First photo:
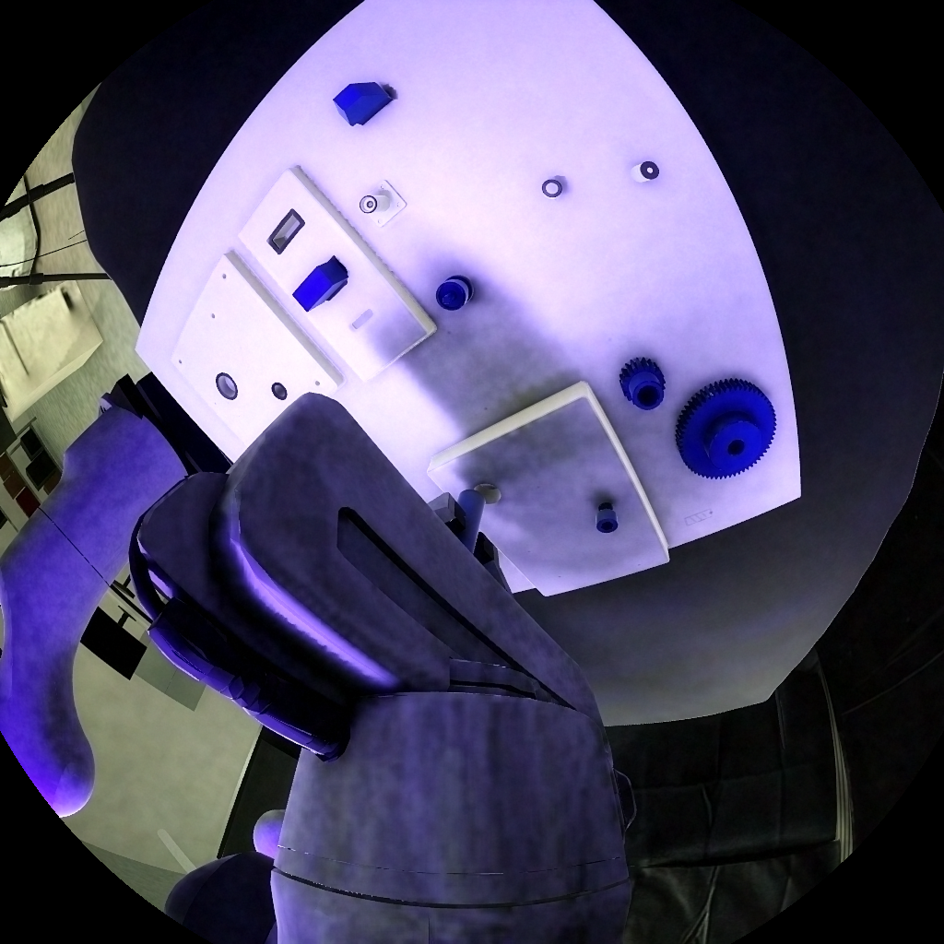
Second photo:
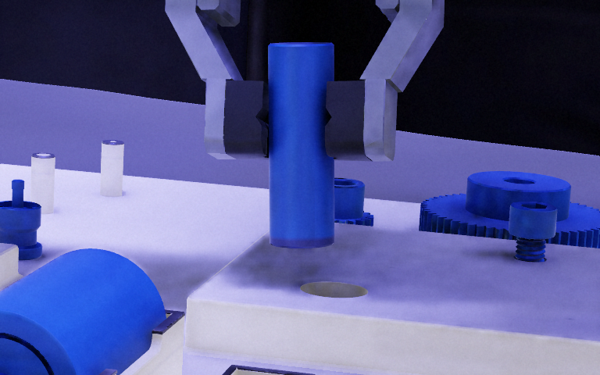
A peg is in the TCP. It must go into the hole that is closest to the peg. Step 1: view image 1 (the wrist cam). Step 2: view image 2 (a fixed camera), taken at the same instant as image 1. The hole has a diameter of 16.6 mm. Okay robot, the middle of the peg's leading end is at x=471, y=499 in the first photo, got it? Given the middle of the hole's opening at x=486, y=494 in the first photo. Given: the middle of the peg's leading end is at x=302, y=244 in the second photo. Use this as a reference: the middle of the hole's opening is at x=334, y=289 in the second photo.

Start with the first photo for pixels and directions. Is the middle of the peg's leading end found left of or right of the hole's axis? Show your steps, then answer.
Leading end at x=471, y=499, hole at x=486, y=494
Gap along the axis ≈ 11.3 mm
Pushed straight in, it lands at x=475, y=486
Its miss has a component of 13.1 px left
Scale that way ≈ 1.66 px/mm
Offset = 13.1 / 1.66 = 7.9 mm
=> left
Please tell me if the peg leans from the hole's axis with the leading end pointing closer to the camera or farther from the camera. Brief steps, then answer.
If it were straight, the peg would be seen about 46° from end-on
It's seen about 40° from end-on
Its tail end leans 46 - 40 = 6° closer to the camera, so its leading end points farther from the camera
=> farther
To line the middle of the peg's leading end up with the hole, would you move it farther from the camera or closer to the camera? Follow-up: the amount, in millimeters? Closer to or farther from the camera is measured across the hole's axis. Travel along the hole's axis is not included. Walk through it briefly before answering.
The first photo: leading end at x=471, y=499, hole at x=486, y=494
The second photo: leading end at x=302, y=244, hole at x=334, y=289
Let g be the gap along the axis, d the offset away from the first photo's camera, and s the offset to the right in the first photo
s ≈ -7.9 mm
In the first photo it looks 5.1 mm out along the axis: 0.7 g + 0.71 d + 0.02 s = 5.1
In the second photo it looks 10.6 mm out along the axis: 0.97 g - 0.2 d + 0.13 s = 10.6
Solving: g = 11.2 mm, d = -3.7 mm
=> farther, 3.7 mm
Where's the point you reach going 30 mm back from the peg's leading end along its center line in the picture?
x=461, y=535
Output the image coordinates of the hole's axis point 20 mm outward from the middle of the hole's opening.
x=481, y=518
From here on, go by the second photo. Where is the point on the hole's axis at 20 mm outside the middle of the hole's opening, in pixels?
x=338, y=211
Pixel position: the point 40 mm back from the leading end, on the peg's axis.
x=300, y=83
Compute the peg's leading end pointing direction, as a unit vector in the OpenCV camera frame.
[0.01, 0.99, 0.11]
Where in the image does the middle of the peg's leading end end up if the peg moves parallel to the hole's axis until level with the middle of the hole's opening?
x=299, y=288
